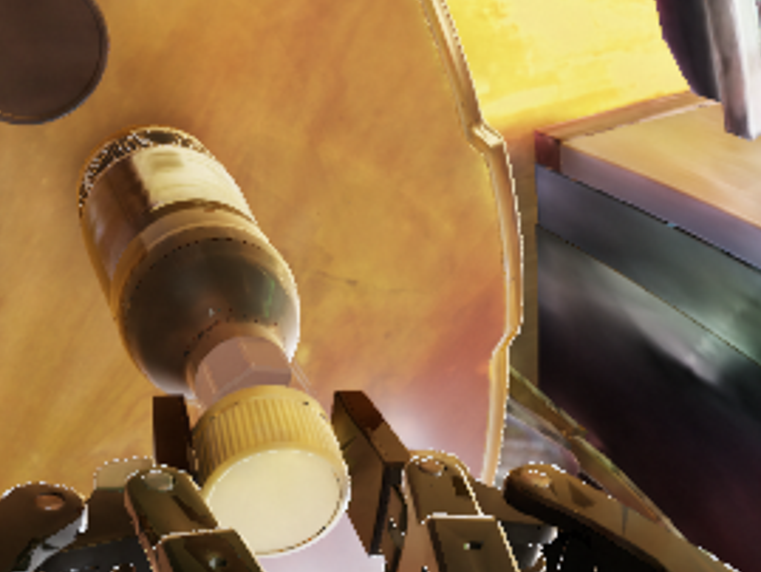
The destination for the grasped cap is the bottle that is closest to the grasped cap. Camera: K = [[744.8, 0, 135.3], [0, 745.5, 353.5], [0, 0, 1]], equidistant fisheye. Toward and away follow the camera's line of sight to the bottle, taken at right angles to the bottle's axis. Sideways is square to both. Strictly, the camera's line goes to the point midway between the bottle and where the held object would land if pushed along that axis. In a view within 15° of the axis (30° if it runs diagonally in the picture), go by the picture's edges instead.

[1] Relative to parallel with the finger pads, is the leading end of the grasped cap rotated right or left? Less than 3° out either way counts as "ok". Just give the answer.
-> ok

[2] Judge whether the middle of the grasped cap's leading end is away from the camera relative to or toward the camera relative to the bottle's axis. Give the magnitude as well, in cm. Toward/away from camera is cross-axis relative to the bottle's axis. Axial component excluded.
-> 0.09 cm away

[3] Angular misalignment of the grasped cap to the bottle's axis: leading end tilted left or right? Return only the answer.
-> right

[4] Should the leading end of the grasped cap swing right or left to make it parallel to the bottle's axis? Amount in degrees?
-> 7° left

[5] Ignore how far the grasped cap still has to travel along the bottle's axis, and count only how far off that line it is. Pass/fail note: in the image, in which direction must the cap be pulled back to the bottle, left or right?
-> Right

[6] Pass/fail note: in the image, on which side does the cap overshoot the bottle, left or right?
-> Left
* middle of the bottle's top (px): (263, 415)
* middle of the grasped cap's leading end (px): (260, 447)
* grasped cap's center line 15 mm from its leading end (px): (271, 491)
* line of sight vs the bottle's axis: 36°
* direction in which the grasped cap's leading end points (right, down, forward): [-0.02, -0.51, 0.86]
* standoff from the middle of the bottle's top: 0.90 cm
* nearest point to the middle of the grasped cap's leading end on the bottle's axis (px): (274, 437)
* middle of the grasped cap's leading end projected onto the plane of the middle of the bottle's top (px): (250, 426)
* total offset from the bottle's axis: 0.39 cm
